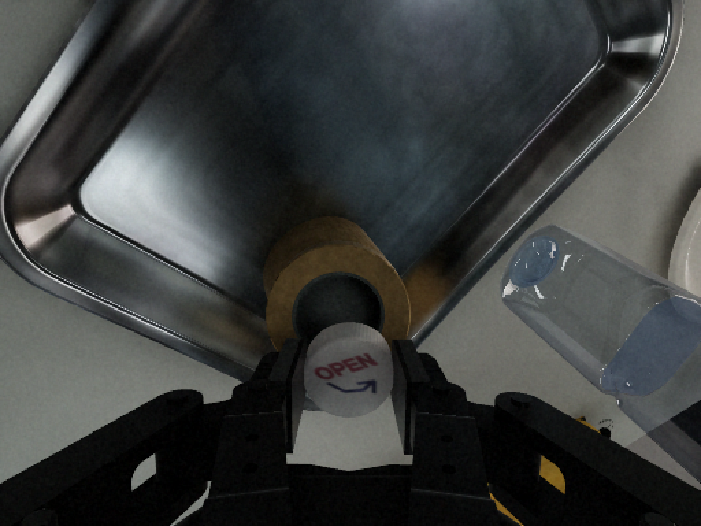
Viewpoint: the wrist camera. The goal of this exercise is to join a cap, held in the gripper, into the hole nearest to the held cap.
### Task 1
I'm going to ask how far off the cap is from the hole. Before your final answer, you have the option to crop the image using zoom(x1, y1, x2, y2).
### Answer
zoom(240, 220, 470, 450)
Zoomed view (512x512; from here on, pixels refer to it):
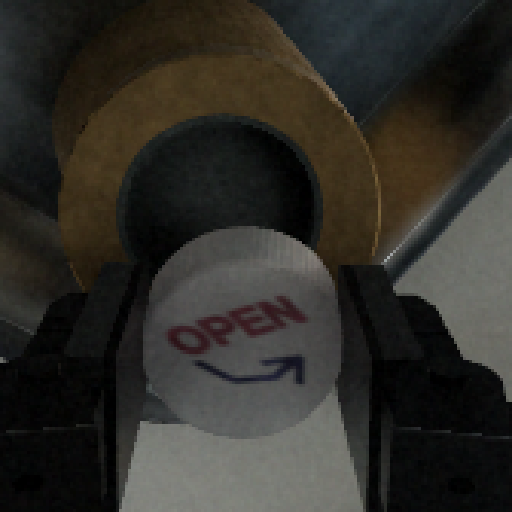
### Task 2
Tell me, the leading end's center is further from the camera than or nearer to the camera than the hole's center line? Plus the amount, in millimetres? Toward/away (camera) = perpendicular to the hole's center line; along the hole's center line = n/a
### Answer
13.4 mm further
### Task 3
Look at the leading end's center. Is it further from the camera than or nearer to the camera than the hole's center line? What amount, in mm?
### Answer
13.4 mm further
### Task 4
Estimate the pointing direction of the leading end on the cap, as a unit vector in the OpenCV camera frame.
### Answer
[0.01, -0.25, 0.97]
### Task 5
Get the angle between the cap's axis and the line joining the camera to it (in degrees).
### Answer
28
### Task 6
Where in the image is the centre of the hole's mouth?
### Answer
(220, 213)
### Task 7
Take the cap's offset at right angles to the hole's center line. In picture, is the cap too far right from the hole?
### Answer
Yes
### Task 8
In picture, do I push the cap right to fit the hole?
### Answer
No
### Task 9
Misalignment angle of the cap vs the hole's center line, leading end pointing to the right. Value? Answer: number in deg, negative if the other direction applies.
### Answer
1
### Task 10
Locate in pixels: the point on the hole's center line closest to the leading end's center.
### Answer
(218, 236)
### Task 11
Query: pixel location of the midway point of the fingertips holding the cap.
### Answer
(243, 337)
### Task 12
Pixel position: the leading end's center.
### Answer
(242, 313)
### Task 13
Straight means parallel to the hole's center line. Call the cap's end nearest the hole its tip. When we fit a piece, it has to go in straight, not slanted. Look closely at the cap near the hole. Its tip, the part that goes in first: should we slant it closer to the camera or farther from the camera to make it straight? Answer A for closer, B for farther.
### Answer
B
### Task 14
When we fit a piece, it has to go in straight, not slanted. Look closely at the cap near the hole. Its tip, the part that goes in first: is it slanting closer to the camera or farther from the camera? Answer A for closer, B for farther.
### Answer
A
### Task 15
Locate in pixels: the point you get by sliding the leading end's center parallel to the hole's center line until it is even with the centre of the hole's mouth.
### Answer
(242, 285)
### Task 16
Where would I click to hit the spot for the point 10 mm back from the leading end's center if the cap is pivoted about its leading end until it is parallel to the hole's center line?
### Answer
(243, 339)
